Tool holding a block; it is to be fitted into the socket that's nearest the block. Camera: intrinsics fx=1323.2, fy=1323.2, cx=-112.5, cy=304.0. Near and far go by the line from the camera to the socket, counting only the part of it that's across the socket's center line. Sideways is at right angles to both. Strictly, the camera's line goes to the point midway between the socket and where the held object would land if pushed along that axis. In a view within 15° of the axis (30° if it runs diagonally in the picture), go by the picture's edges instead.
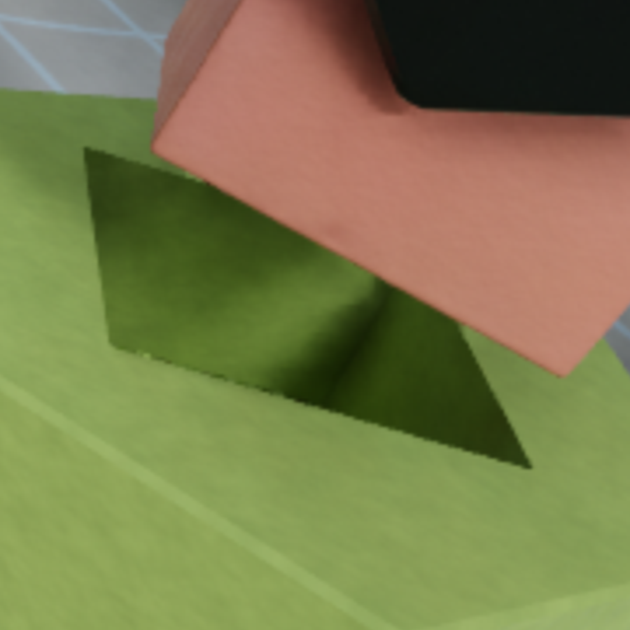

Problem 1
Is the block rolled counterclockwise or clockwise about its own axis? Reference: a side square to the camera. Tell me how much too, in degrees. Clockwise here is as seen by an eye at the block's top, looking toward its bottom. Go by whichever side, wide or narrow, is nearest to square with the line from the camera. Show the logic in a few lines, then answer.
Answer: Across its bottom, its midline runs from (154, 91) to (519, 288)
Square to the camera, that would run from (161, 80) to (524, 307)
So it's rolled about 14° counterclockwise
Final answer: counterclockwise, 14°
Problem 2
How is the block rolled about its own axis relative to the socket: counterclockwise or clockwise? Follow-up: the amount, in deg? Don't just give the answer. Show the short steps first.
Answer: Across its bottom, its midline runs from (154, 91) to (519, 288)
Matched to the socket, that would run from (155, 103) to (509, 272)
So it's rolled about 11° clockwise
Final answer: clockwise, 11°
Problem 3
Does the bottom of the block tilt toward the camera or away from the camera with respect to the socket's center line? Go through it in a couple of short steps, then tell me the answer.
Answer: If it were straight, the block would be seen about 70° from end-on
It's seen about 76° from end-on
Its top leans 76 - 70 = 6° away from the camera, so its bottom points toward the camera
Final answer: toward
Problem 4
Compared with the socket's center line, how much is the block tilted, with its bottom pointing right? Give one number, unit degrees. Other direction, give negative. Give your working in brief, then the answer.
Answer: Bottom at (336, 189)
10 mm back along its center line: (408, 88)
If it were straight, that would be at (394, 84)
The difference has a component of 14.4 px right
At about 12.91 px/mm, that's 14.4 / 12.91 = 1.1 mm
Its top leans asin(1.1 / 10) = 6° that way, so its bottom points left
Final answer: -6
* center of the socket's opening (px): (284, 290)
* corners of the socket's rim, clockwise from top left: (82, 145), (416, 248), (537, 472), (107, 346)
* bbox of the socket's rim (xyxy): [82, 145, 537, 472]
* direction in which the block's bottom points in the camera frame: [-0.42, 0.78, 0.47]
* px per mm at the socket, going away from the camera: 4.7
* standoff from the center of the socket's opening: 10.5 mm
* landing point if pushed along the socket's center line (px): (281, 290)
